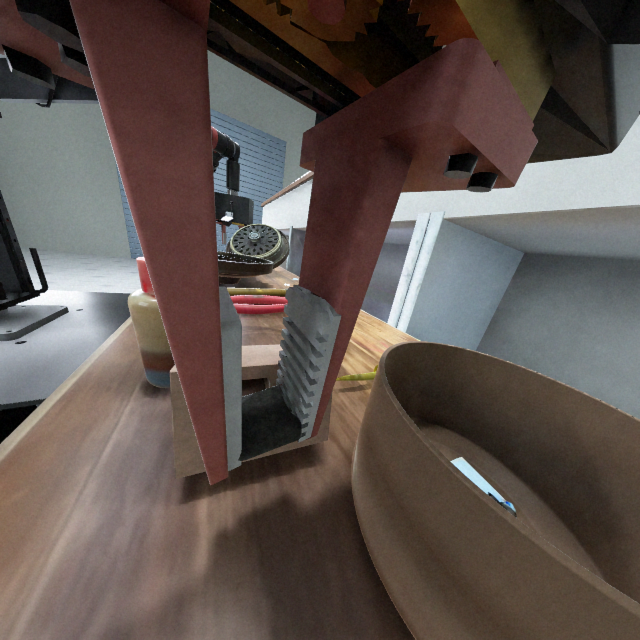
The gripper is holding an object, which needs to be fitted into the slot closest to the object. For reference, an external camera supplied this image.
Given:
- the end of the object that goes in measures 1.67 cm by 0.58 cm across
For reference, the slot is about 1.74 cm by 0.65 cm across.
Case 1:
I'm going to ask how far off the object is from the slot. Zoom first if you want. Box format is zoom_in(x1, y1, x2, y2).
zoom_in(190, 330, 330, 470)
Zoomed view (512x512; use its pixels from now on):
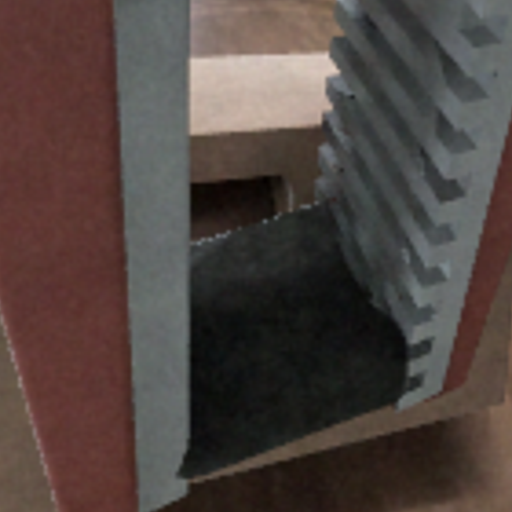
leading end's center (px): (242, 238)
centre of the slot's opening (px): (210, 209)
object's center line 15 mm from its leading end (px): (278, 356)
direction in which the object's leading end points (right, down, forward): [-0.46, -0.26, 0.85]
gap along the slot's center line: 10.8 mm
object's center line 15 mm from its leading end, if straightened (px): (256, 346)
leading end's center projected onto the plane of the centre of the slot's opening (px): (235, 185)
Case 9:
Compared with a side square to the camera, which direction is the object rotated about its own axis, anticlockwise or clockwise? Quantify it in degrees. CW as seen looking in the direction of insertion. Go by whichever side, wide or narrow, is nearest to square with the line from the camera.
clockwise, 11.3 degrees
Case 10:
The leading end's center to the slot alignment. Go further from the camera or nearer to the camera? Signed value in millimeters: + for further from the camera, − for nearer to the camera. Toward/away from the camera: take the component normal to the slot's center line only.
+2.2
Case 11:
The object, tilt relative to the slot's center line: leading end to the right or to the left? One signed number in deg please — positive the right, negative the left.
-5.6
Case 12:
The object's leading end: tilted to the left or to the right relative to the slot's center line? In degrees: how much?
left, 5.6 degrees
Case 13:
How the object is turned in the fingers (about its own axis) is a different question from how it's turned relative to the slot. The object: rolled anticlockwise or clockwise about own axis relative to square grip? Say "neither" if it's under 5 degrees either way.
neither
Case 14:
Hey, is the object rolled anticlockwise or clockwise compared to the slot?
anticlockwise
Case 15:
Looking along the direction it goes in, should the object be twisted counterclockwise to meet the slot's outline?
No.
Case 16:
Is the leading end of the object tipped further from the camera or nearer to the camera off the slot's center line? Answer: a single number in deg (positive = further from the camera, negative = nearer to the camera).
-5.5
